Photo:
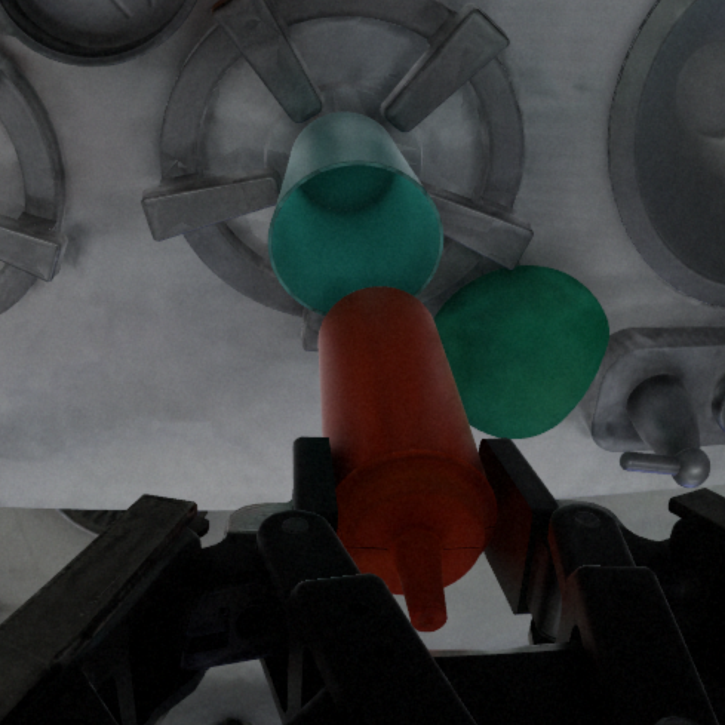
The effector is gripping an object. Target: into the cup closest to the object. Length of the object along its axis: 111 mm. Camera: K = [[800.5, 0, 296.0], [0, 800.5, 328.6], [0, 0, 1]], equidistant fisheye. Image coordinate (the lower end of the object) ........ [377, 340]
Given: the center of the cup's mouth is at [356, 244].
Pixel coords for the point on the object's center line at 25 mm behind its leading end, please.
[385, 381]

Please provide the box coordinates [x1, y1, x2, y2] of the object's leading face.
[318, 285, 436, 392]

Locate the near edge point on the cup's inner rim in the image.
[343, 166]

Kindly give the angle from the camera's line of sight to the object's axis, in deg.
26

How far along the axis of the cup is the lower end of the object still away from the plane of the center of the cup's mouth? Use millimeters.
2.4 mm

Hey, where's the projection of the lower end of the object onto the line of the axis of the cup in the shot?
[356, 248]

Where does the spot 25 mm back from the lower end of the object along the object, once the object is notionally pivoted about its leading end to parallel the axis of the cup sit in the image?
[385, 391]

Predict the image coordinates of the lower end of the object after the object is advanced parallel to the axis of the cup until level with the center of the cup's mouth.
[377, 336]

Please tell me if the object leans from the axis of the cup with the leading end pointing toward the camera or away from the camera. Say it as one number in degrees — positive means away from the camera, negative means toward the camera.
7

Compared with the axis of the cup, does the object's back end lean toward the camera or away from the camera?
toward

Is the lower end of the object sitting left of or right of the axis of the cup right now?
right

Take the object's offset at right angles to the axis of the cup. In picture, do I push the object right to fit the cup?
No

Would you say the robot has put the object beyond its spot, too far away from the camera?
Yes

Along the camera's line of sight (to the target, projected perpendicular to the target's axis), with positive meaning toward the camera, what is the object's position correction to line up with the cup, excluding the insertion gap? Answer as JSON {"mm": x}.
{"mm": 30.4}
